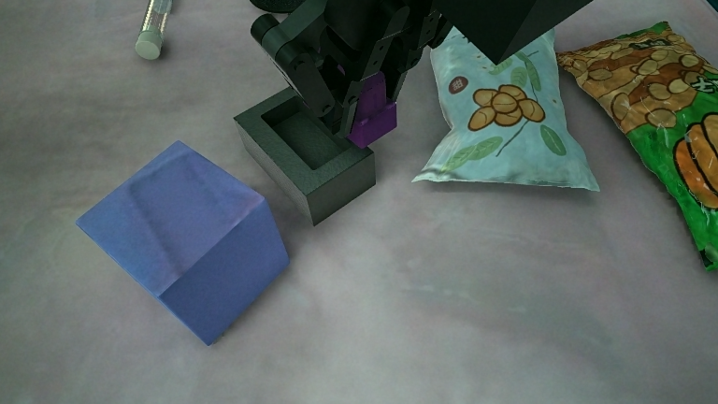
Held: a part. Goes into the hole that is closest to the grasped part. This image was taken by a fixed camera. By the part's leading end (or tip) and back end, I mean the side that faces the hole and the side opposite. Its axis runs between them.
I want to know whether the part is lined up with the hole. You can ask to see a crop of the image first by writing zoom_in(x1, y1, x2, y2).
zoom_in(110, 0, 460, 350)
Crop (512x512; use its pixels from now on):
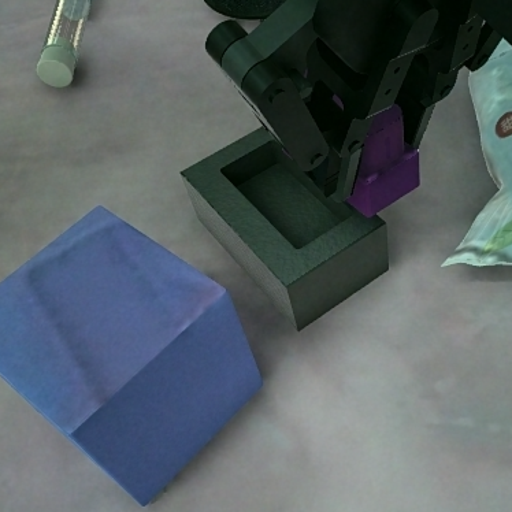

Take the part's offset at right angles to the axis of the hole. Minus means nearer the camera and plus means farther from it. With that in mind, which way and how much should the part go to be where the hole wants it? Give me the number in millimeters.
-1.9 mm

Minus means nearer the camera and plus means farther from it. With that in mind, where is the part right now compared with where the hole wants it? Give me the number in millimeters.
+1.9 mm

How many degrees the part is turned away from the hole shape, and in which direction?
1.7° counterclockwise

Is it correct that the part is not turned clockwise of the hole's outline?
Yes

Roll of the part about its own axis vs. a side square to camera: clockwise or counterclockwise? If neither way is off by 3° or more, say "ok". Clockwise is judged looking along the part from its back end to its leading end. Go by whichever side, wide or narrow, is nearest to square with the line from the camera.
Counterclockwise

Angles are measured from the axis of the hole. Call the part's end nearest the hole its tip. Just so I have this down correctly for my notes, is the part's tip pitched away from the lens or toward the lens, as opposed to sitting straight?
Toward

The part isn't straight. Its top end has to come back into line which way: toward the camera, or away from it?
toward

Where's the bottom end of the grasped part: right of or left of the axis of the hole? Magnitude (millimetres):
Right, 30.4 mm
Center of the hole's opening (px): (284, 191)
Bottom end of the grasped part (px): (349, 167)
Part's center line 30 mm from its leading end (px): (342, 111)
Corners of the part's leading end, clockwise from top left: (281, 151), (332, 123), (421, 184), (368, 218)
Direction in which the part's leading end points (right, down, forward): [0.08, 0.64, 0.77]
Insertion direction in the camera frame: [0.06, 0.57, 0.82]
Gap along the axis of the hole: 6.3 mm
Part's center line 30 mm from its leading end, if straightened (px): (343, 115)
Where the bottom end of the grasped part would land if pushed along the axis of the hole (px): (350, 177)
